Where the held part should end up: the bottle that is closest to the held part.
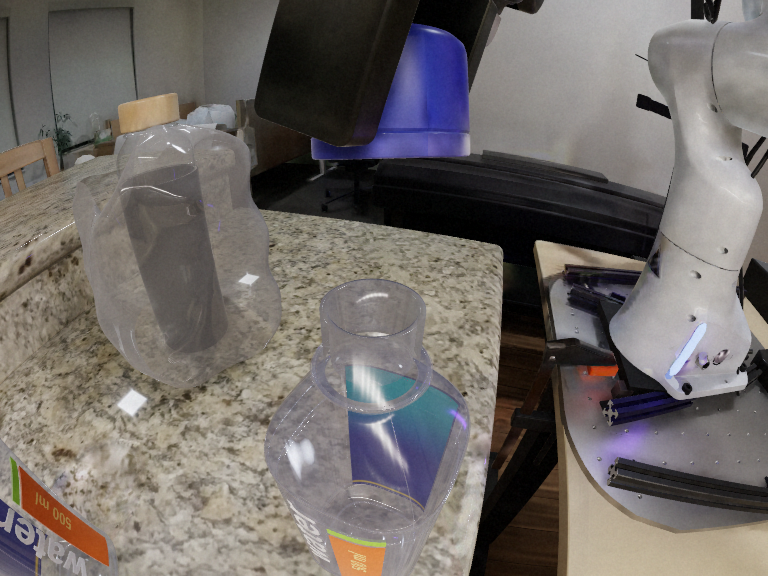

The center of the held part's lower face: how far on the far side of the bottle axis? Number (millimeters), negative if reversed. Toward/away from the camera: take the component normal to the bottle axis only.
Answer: 2

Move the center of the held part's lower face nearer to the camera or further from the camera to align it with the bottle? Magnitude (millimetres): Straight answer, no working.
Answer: Nearer, 2 mm

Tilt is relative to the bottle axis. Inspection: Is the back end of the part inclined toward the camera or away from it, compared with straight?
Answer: The back end is inclined 10° away from the camera.

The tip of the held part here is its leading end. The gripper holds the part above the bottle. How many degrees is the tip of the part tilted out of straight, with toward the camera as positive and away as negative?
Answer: +10°

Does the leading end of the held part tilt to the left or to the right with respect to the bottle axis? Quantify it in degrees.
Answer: Right, 4°

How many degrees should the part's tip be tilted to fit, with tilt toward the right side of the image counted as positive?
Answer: -4°

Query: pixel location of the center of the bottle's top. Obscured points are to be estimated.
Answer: (372, 306)

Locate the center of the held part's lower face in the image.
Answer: (391, 155)

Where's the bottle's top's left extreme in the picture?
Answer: (319, 304)

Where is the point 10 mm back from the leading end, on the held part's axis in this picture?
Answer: (389, 105)

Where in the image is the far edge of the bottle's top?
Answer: (374, 278)

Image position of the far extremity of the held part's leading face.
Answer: (390, 152)

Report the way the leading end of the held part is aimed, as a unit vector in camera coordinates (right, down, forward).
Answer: [0.03, 0.92, 0.39]

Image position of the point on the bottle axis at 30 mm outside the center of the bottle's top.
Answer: (376, 181)

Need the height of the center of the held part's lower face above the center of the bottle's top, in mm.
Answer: 35 mm

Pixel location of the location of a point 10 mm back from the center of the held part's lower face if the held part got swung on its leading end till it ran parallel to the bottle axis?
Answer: (393, 105)

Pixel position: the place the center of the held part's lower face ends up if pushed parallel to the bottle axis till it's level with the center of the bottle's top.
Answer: (384, 302)
